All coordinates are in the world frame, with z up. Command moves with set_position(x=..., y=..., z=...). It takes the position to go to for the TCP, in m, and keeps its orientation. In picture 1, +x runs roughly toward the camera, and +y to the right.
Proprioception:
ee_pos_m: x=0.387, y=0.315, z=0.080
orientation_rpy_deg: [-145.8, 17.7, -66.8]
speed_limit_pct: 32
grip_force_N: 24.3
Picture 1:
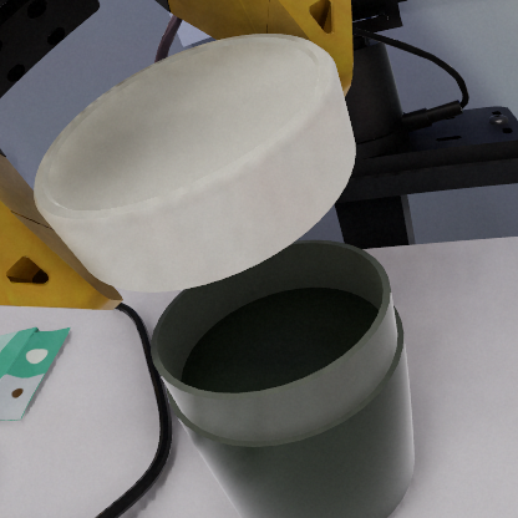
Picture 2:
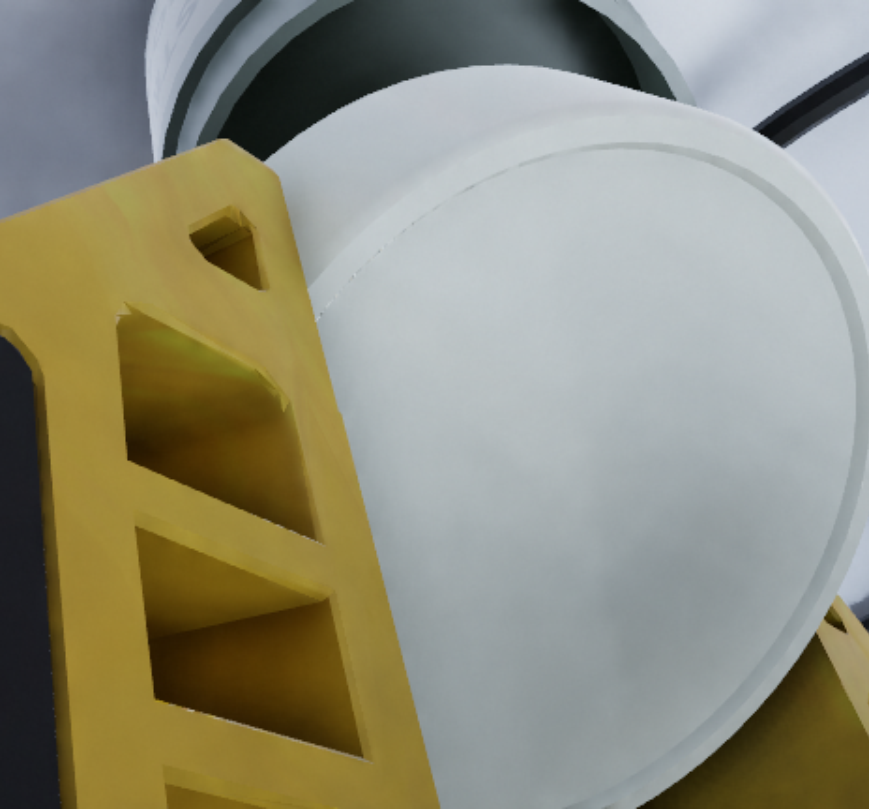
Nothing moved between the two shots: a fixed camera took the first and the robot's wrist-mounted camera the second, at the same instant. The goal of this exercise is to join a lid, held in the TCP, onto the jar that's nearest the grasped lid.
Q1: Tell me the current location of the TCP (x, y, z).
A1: x=0.387, y=0.315, z=0.080
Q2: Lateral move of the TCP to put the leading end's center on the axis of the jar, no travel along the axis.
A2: set_position(x=0.393, y=0.318, z=0.080)
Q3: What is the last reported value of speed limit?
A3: 32%
